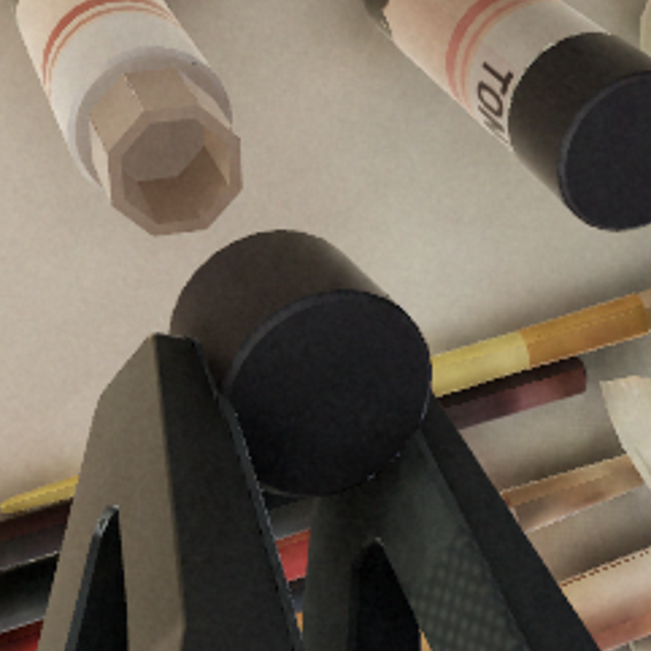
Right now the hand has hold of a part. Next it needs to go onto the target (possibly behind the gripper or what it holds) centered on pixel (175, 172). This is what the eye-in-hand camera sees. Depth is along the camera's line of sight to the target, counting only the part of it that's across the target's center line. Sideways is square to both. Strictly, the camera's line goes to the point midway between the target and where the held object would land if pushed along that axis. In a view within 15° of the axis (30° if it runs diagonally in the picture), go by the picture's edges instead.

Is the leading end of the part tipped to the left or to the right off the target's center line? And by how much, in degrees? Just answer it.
Left, 5 deg

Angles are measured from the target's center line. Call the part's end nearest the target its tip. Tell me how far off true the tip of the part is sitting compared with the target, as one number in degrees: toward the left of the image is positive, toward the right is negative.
5°

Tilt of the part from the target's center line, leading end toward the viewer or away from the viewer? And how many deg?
Away, 1 deg

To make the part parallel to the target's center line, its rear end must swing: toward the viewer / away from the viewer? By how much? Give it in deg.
Away, 1 deg

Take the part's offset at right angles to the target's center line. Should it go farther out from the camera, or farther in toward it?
Farther in toward the camera, 5.5 mm.

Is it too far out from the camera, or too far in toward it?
Too far out from the camera, 5.5 mm.
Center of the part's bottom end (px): (267, 327)
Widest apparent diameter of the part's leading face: 210 px
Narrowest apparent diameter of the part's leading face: 180 px
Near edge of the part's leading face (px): (221, 244)
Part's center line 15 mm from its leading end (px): (326, 395)
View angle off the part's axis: 31 deg
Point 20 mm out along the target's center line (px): (219, 250)
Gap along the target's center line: 2.75 cm
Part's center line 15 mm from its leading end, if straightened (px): (313, 406)
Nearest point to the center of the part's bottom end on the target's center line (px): (238, 284)
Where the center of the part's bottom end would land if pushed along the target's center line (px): (202, 211)
